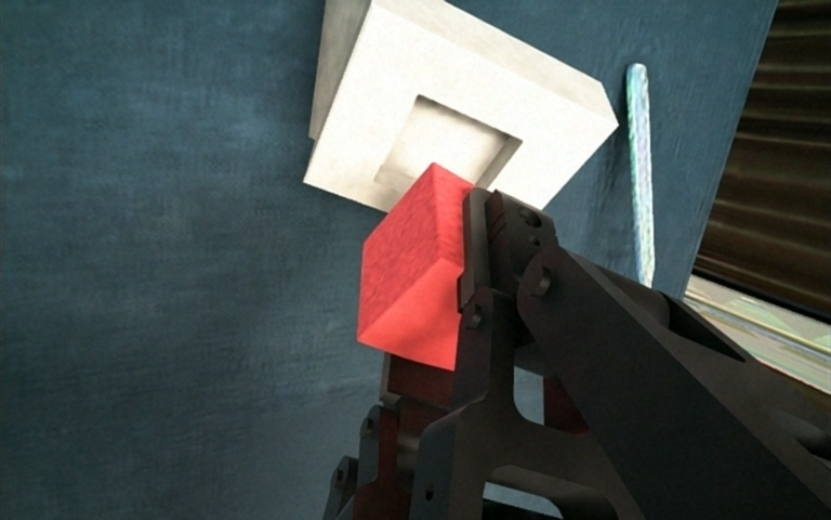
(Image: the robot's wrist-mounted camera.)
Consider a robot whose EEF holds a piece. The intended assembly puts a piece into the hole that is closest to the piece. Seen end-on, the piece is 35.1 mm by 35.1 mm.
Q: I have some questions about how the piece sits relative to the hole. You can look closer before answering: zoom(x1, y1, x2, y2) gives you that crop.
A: zoom(270, 0, 650, 380)
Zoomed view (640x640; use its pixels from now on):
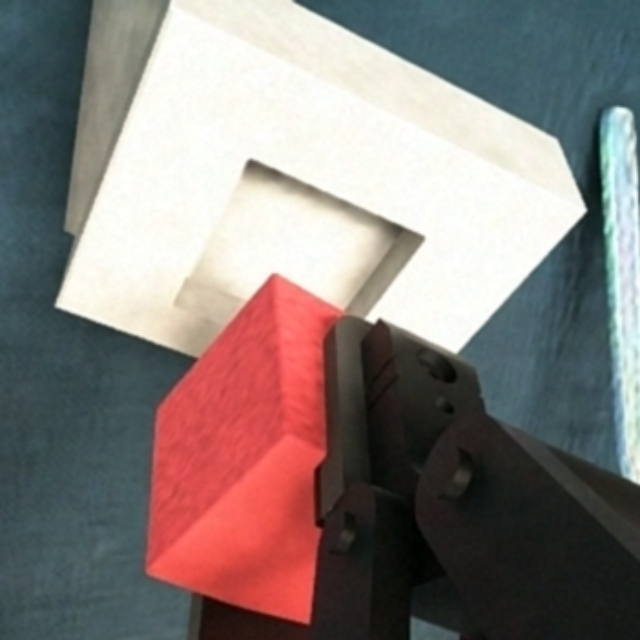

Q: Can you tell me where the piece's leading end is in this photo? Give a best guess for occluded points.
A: (295, 387)

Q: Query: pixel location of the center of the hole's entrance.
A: (293, 272)

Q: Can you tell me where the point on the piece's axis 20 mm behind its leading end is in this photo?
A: (304, 474)

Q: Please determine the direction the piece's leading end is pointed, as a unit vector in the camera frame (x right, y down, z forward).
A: [-0.03, -0.72, 0.69]

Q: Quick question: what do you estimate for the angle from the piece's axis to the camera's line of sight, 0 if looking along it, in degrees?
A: 43

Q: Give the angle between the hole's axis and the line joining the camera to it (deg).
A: 37

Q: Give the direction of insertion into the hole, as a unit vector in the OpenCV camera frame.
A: [0.04, -0.75, 0.66]

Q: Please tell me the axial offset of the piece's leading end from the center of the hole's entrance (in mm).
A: 32.4

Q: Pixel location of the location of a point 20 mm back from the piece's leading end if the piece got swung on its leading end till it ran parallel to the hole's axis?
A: (295, 478)

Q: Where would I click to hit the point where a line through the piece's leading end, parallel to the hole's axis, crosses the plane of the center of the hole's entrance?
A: (294, 271)

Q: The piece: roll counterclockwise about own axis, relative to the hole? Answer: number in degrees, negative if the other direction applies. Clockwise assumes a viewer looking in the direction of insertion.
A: -10

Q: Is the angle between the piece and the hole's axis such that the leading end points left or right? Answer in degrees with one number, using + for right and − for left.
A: -4

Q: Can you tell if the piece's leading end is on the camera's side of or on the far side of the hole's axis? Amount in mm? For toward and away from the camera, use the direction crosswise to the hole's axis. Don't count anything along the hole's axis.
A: 0.3 mm to the camera's side

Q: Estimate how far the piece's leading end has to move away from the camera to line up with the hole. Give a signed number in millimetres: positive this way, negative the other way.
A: 0.3

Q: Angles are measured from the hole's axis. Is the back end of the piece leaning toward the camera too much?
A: Yes

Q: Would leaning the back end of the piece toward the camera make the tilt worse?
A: Yes
